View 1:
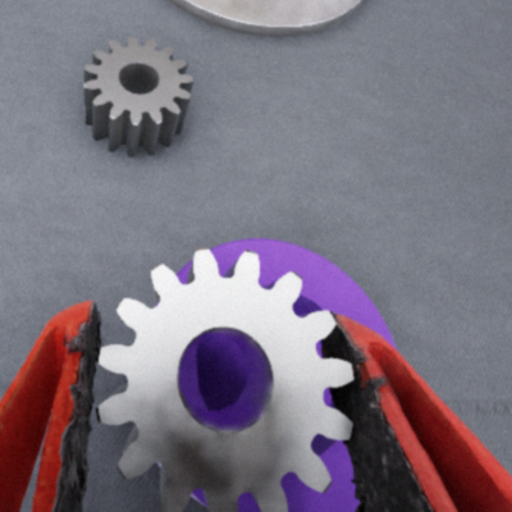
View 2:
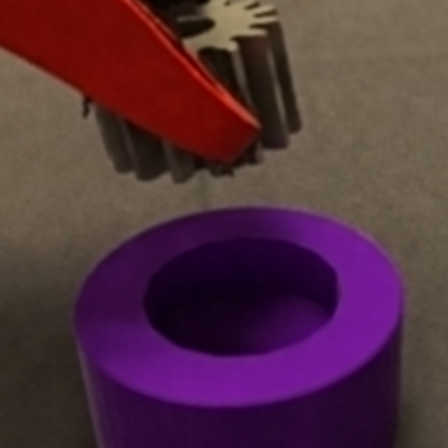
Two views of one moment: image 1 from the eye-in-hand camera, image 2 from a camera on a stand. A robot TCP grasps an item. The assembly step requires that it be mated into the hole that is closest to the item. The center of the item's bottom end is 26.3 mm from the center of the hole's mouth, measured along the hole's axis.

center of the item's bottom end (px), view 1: (211, 370)
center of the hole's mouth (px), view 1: (276, 367)
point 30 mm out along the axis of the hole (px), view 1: (321, 351)
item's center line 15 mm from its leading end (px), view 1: (218, 374)
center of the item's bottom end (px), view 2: (207, 139)
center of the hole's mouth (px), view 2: (243, 292)
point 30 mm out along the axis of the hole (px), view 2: (235, 176)
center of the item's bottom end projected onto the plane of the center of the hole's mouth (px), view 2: (216, 236)
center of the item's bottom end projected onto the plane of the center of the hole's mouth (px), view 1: (190, 381)
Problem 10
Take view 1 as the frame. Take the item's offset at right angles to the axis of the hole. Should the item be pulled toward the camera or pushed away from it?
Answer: pushed
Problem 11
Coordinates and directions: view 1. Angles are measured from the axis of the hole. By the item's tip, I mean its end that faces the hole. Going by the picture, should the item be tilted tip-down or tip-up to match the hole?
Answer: tip-down
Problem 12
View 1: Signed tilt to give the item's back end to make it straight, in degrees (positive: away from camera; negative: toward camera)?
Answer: +9°
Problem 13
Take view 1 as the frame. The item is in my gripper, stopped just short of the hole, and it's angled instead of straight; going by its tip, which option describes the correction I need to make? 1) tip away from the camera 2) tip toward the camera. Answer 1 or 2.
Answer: 2
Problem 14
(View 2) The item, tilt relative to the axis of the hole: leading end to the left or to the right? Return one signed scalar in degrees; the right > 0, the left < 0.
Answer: 9
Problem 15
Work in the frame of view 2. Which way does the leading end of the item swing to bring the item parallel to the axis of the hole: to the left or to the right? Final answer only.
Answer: left
